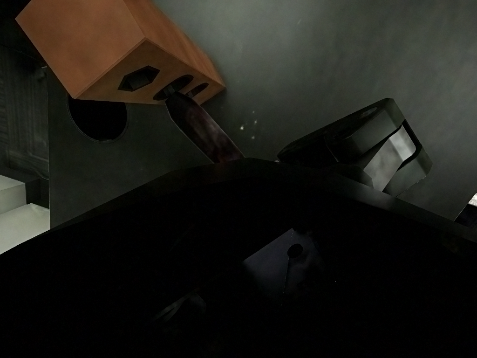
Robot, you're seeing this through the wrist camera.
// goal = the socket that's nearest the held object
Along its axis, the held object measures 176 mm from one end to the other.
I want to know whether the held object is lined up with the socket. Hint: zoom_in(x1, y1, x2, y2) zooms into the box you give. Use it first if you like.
zoom_in(100, 40, 270, 210)
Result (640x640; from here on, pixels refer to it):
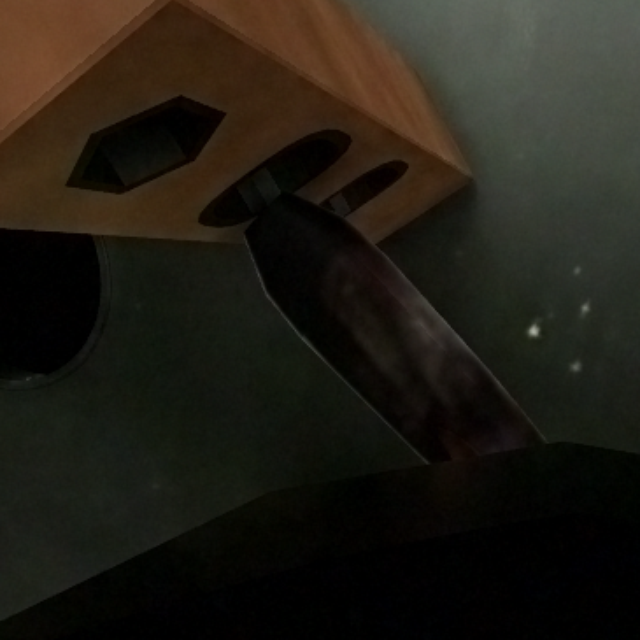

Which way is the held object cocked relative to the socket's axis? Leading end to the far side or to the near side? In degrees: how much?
8 deg to the near side

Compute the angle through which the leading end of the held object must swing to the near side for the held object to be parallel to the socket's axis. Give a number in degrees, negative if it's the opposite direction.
-8

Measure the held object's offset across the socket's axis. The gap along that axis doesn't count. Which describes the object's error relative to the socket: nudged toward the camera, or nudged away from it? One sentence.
It's nudged away from the camera.

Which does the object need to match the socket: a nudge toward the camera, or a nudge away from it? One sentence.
It needs a nudge toward the camera.

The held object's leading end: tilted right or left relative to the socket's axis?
left

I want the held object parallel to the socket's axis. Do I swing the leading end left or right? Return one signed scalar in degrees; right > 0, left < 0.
11

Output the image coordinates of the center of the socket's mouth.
(276, 181)

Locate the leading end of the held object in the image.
(265, 211)

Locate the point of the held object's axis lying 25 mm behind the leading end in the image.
(364, 323)

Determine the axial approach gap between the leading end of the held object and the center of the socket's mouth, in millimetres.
2.0

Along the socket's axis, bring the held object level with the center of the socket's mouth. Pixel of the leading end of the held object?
(258, 200)

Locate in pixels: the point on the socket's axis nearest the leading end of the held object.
(283, 192)

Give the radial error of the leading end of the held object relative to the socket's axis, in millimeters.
6.3
